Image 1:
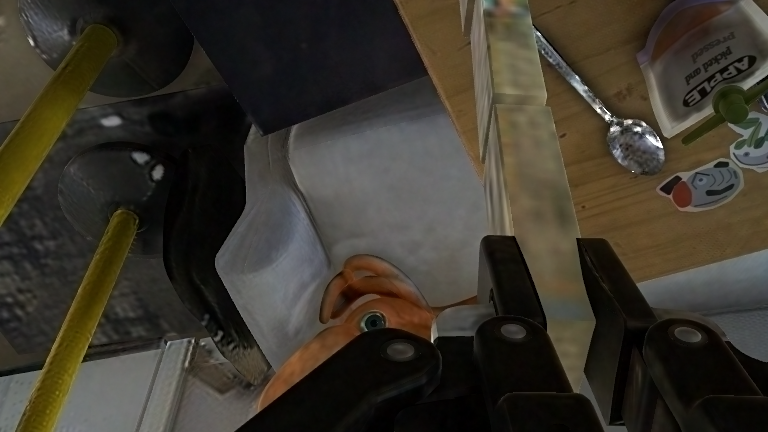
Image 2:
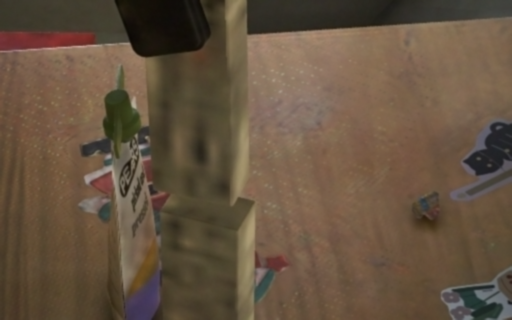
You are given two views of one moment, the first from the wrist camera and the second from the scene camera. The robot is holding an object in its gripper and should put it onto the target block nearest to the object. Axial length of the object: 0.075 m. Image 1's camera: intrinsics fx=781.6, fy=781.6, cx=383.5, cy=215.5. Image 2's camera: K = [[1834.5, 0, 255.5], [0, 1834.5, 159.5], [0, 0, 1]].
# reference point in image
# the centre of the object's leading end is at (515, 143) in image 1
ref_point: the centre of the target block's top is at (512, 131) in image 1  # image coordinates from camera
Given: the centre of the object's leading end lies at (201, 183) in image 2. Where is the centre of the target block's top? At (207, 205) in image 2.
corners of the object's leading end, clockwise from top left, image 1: (493, 102), (550, 105), (535, 181), (482, 178)
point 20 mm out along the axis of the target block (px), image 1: (519, 176)
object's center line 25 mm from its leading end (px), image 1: (524, 201)
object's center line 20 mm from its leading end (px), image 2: (198, 129)
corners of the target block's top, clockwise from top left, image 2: (178, 180), (256, 199), (238, 231), (158, 211)
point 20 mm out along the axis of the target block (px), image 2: (206, 152)
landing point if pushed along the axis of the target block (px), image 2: (202, 204)
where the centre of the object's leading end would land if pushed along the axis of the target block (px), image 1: (512, 126)
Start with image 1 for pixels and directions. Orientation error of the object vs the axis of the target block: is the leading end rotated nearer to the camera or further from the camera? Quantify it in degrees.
1° further
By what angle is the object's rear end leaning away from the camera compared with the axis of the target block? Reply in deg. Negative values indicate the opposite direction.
-1
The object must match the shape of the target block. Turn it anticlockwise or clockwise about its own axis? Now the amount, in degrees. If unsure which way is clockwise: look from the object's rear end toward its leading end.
1° clockwise
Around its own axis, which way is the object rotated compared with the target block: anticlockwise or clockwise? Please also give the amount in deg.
1° anticlockwise
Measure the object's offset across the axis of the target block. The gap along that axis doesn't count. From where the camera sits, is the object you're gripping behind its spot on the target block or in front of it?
In front
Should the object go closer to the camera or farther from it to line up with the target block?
Farther
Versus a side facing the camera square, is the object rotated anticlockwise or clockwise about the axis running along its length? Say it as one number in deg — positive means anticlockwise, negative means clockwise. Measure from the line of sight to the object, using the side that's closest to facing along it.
-15
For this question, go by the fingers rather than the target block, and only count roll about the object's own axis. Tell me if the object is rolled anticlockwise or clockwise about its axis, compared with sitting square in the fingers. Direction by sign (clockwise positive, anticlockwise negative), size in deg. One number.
0
